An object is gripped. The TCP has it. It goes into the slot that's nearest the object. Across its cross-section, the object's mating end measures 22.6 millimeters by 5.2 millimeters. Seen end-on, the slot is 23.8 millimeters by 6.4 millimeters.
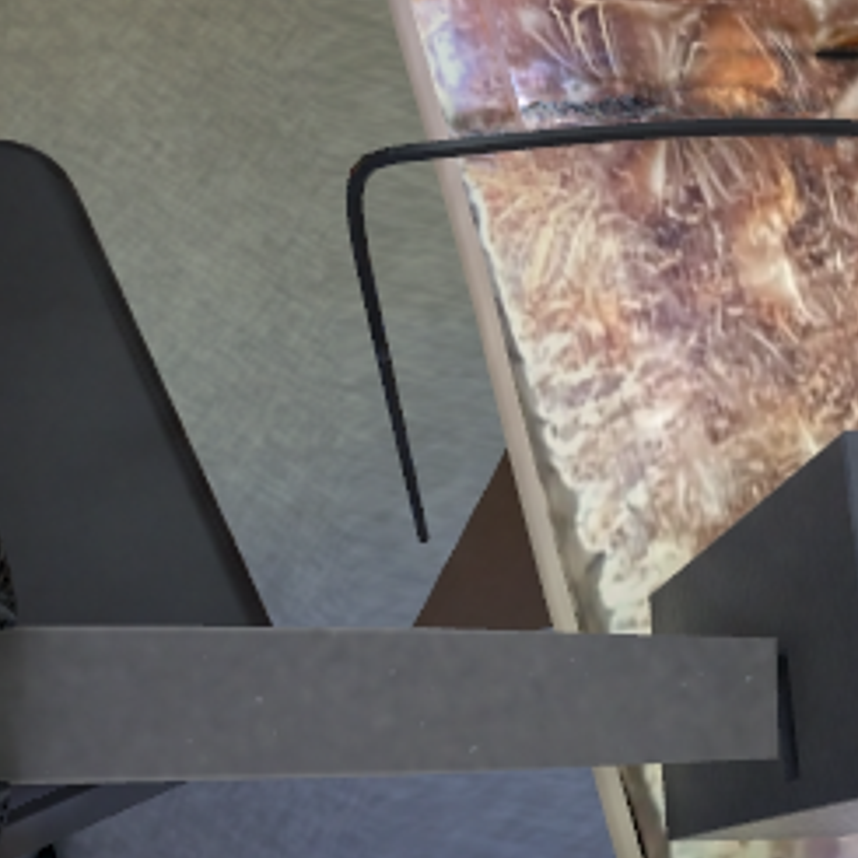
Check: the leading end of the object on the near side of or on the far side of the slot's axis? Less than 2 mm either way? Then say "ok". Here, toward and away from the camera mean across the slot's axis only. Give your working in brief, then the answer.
Leading end at (771, 697), slot at (786, 715)
Gap along the axis ≈ 3.1 mm
Pushed straight in, it lands at (786, 697)
Its miss has a component of 1.4 px to the near side
Scale that way ≈ 2.32 px/mm
Offset = 1.4 / 2.32 = 0.6 mm
So: ok
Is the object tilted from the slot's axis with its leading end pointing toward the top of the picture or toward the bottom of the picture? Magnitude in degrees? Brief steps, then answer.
Leading end at (771, 697)
50 mm back along its center line: (503, 700)
If it were straight, that would be at (503, 698)
The difference has a component of 2.4 px toward the bottom of the picture
At about 5.79 px/mm, that's 2.4 / 5.79 = 0.4 mm
Its back end leans asin(0.4 / 50) = 0° that way
So: 0°
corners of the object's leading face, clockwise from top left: (764, 638), (775, 638), (778, 758), (767, 756)
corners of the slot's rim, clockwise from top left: (772, 655), (786, 648), (800, 778), (785, 783)
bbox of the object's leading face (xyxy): [764, 638, 778, 758]
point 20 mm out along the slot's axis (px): (682, 716)
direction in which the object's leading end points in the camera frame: [0.98, 0.01, 0.21]
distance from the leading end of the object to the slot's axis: 3.3 mm
